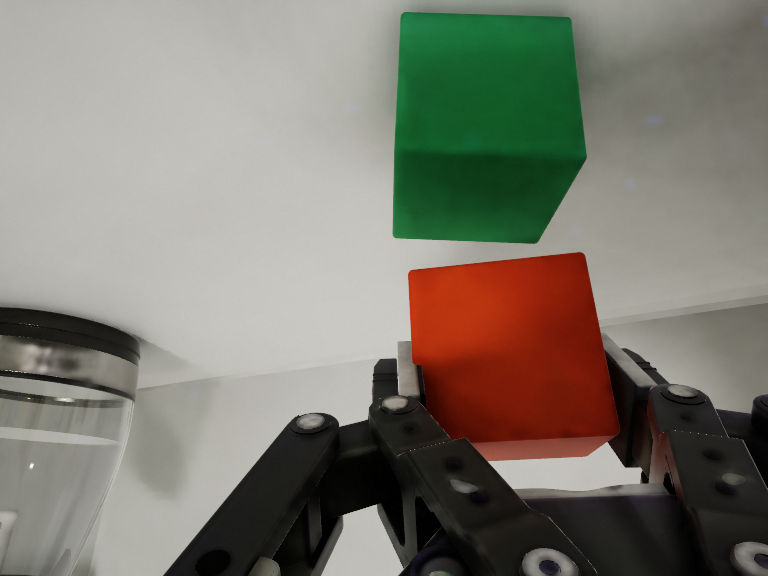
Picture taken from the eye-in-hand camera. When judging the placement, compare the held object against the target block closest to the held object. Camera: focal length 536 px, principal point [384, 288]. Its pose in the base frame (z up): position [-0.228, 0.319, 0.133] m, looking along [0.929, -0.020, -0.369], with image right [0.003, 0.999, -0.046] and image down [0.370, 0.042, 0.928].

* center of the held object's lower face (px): [493, 292]
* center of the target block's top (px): [476, 205]
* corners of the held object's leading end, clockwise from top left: [406, 268], [585, 249], [564, 312], [426, 325]
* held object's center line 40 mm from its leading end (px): [508, 418]
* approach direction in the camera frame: [0.05, -0.93, 0.37]
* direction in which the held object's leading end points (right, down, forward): [-0.03, -0.91, 0.40]
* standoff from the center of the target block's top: 19 mm
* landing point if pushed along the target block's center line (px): [492, 241]
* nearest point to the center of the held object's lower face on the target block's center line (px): [477, 262]
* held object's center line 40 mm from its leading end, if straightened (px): [497, 418]
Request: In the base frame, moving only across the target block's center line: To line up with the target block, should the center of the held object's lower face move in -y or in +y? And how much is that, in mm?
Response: -y, 9 mm
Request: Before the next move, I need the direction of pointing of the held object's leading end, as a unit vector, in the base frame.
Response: [0.04, -0.07, -1.00]
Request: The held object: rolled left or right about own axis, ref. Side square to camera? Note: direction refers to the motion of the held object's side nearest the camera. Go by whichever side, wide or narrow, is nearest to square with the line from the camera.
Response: right
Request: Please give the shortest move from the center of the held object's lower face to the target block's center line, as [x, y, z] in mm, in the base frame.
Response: [-22.8, -9.0, 0.0]
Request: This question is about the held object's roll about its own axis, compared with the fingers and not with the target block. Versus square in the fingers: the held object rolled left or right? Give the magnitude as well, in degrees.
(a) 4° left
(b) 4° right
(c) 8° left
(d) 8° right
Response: c
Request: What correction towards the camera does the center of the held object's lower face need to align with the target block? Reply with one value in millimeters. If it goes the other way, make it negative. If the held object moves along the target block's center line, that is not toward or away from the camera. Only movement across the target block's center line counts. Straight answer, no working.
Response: 24
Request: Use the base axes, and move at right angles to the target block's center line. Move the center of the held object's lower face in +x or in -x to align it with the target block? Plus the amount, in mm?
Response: -x, 23 mm
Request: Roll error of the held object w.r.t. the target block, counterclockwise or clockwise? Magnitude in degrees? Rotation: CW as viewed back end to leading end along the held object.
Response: counterclockwise, 11°
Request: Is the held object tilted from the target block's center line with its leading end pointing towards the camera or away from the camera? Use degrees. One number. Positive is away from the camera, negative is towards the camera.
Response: 1
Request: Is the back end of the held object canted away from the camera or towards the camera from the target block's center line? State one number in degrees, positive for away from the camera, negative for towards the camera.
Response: -1
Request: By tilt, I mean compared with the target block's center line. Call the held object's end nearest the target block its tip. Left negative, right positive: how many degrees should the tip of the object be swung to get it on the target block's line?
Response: 5°
